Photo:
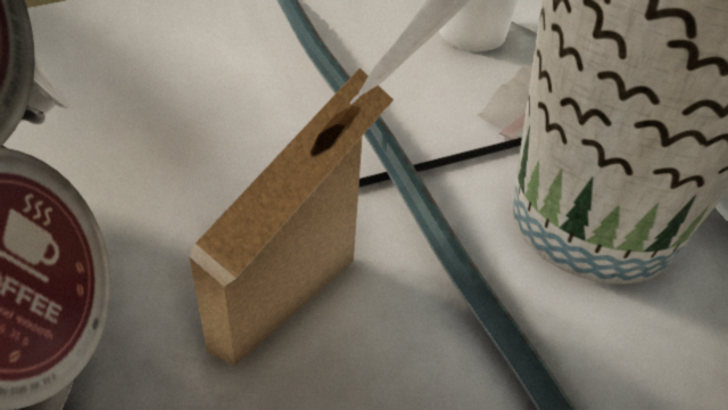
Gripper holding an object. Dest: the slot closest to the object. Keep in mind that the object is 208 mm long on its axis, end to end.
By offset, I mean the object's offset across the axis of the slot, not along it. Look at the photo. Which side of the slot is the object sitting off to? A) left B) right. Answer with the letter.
B

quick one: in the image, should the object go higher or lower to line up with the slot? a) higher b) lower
b

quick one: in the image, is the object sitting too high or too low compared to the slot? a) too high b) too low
a

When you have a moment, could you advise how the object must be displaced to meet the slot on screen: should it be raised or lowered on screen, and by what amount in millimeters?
Lowered, 3.4 mm

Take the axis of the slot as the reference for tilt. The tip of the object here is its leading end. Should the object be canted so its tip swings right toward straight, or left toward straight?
Left

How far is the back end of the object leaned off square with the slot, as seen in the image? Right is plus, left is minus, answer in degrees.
-3°

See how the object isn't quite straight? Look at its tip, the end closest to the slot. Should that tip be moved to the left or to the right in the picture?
Left

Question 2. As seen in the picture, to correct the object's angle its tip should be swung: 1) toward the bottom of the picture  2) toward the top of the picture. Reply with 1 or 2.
1
